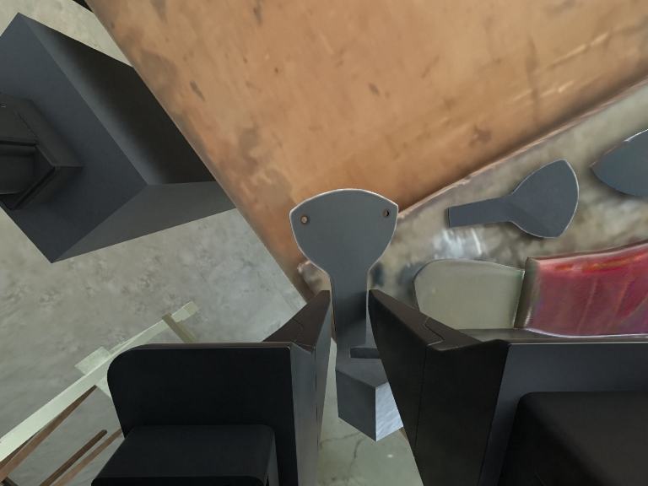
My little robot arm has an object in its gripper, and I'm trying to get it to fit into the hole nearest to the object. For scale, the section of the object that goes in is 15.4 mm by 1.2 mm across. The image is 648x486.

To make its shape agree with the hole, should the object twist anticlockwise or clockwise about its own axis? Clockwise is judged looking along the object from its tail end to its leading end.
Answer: clockwise

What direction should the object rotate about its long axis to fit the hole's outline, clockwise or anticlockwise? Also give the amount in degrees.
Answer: clockwise, 23°

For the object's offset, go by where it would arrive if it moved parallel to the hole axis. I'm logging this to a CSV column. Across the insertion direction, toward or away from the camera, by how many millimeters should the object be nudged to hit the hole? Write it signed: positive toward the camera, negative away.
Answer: -2.9

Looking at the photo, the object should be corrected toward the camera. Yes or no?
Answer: No

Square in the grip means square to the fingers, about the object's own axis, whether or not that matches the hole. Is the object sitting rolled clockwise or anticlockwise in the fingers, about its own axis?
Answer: anticlockwise

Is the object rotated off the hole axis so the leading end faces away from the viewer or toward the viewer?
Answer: toward

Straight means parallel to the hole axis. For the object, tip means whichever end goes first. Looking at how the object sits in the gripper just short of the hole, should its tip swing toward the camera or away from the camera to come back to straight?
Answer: Its tip should swing 5° away from the camera.
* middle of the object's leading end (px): (351, 347)
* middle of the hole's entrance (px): (371, 353)
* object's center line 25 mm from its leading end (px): (349, 298)
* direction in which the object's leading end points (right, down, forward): [0.06, 0.98, 0.20]
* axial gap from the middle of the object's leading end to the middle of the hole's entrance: 5.3 mm
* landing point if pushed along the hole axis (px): (351, 356)
